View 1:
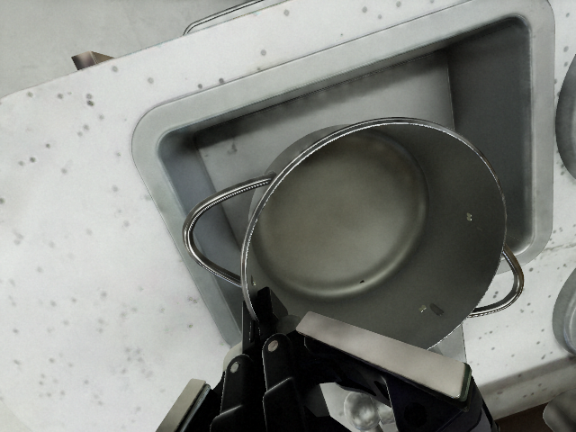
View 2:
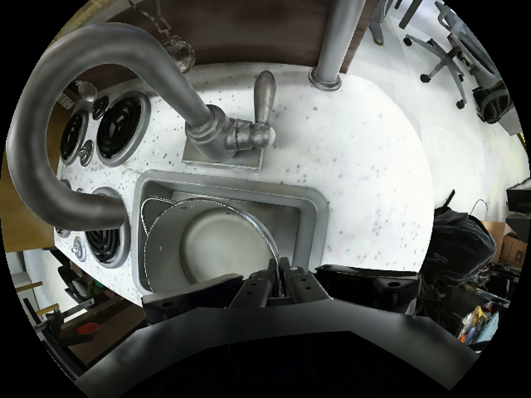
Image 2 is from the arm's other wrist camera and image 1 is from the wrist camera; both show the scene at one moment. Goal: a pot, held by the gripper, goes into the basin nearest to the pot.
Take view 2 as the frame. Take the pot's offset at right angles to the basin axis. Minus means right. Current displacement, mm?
-22.7 mm
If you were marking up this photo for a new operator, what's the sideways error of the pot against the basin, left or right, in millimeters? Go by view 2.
Right, 22.7 mm
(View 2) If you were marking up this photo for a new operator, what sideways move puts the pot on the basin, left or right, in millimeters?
Left, 22.7 mm
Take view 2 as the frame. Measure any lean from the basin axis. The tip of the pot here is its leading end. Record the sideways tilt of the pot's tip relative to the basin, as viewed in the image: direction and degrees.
Right, 3.2°
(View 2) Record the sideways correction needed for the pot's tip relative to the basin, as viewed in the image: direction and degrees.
Left, 3.2°
